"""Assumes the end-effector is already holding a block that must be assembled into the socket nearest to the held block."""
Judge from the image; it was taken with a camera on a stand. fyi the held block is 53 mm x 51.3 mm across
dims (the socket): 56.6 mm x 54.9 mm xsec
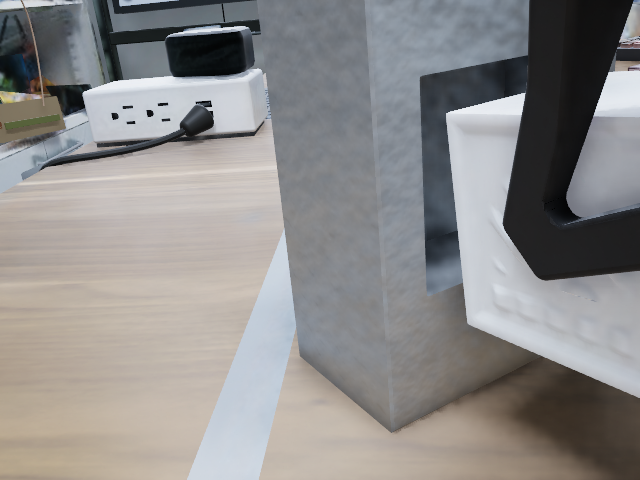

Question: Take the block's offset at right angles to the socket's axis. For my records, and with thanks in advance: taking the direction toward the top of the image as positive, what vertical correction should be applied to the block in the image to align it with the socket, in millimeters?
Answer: +4.7 mm
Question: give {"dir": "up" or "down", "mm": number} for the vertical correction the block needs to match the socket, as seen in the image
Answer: {"dir": "up", "mm": 4.7}
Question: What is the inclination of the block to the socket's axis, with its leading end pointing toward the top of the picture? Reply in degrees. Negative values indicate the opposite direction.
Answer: -5
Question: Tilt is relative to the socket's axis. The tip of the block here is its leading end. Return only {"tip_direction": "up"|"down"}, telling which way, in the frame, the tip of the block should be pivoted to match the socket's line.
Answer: {"tip_direction": "up"}
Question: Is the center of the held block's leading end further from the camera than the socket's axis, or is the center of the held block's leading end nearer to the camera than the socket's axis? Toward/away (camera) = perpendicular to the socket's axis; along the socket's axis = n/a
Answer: Further
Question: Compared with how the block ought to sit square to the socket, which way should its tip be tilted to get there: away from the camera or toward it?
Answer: Toward it
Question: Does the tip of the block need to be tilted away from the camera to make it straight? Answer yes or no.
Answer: no
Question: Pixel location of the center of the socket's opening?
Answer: (508, 168)
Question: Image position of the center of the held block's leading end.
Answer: (536, 194)
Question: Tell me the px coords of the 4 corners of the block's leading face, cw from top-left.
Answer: (443, 112), (604, 71), (609, 259), (465, 324)
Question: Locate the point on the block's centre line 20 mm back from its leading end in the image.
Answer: (606, 206)
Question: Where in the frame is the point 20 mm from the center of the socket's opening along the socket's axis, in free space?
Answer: (573, 183)
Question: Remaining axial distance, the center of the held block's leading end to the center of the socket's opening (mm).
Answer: 9.5 mm
